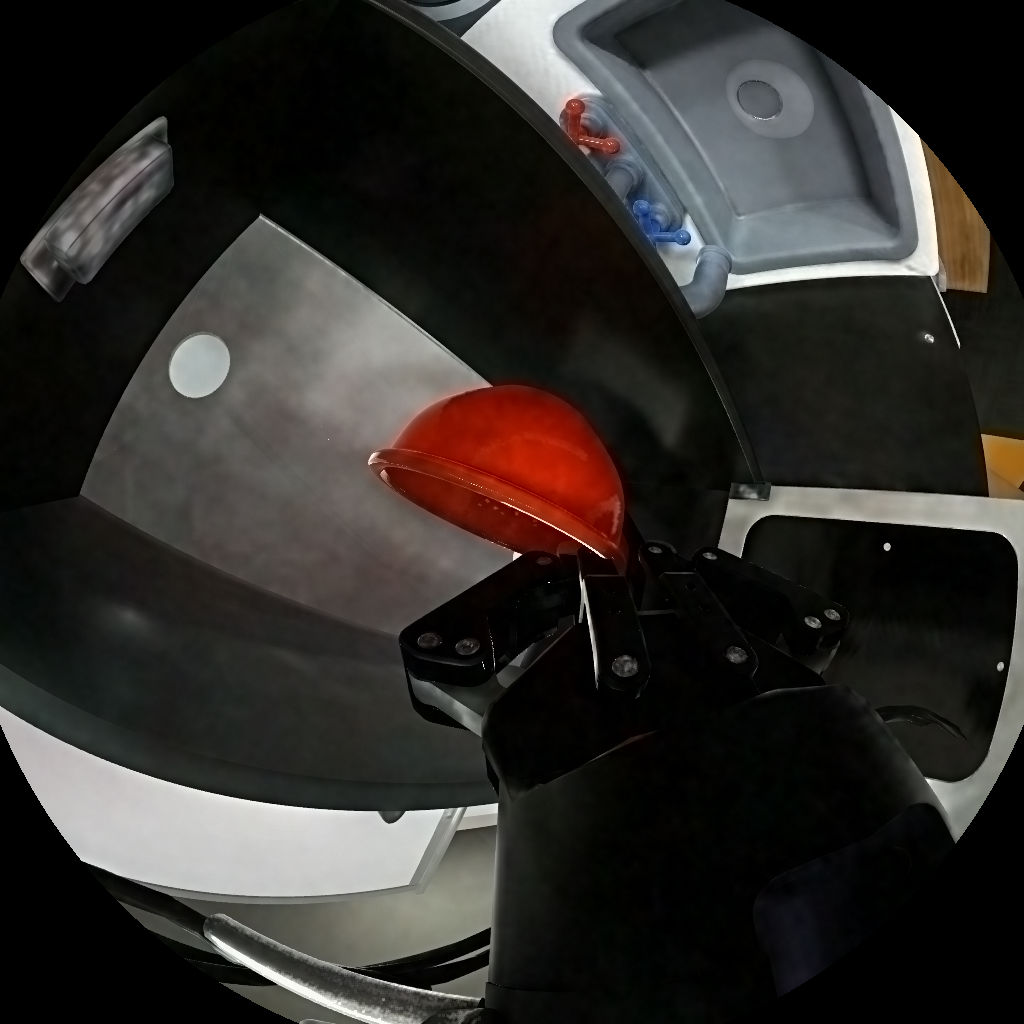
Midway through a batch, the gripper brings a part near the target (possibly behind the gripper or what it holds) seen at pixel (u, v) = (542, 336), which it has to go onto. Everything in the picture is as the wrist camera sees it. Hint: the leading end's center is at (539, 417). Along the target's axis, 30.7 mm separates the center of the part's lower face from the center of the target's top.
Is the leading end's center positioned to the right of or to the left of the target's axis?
right
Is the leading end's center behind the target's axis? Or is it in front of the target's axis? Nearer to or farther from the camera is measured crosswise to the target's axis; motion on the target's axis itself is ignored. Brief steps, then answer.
Leading end at (539, 417), target at (542, 336)
Gap along the axis ≈ 30.7 mm
Pushed straight on, it lands at (563, 364)
Its miss has a component of 17.4 px away from the viewer
Scale that way ≈ 1.27 px/mm
Offset = 17.4 / 1.27 = 13.7 mm
Final answer: behind
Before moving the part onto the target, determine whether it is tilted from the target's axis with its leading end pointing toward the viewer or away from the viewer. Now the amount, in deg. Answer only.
0°
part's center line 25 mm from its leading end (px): (517, 467)
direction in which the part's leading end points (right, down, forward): [0.39, -0.90, 0.20]
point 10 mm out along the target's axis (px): (533, 352)
